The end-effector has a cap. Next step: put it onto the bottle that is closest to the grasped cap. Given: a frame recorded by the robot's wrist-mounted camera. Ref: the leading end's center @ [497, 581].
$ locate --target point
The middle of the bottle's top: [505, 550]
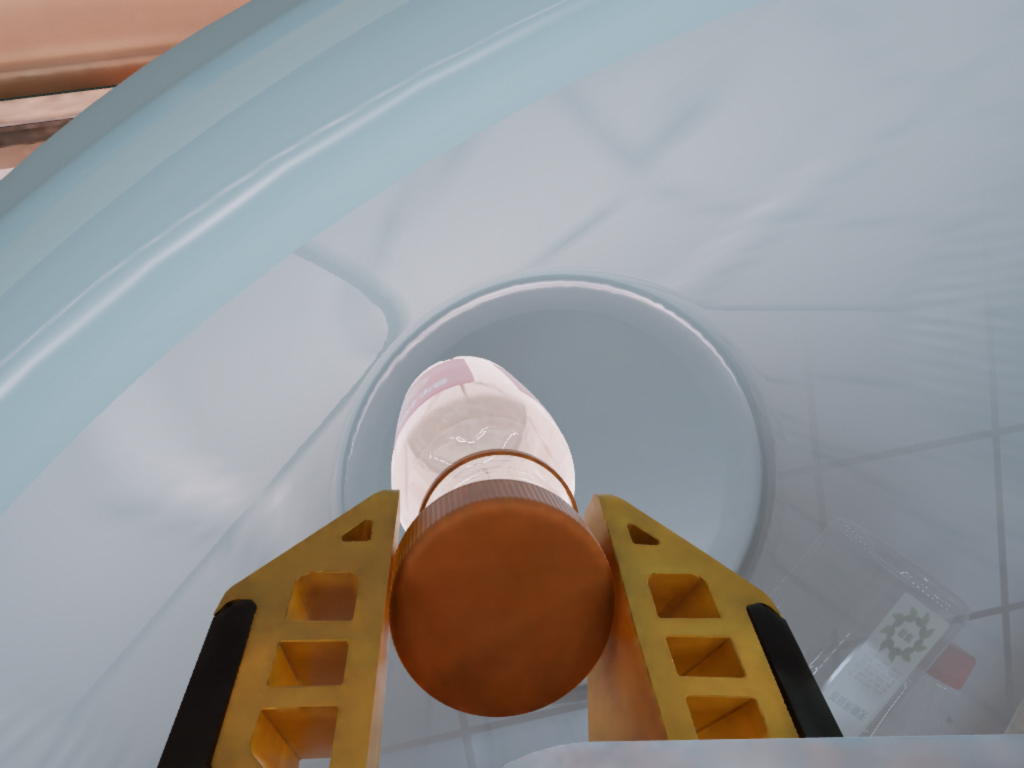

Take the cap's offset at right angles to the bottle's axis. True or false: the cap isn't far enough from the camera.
True
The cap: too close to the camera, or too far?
Too close
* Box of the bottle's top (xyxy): [428, 475, 579, 622]
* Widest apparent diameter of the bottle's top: 154 px
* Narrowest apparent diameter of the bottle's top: 144 px
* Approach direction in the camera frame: [-0.12, -0.14, 0.98]
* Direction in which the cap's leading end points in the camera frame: [-0.13, -0.11, 0.99]
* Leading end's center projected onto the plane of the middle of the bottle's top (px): [486, 536]
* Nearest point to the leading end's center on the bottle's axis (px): [519, 597]
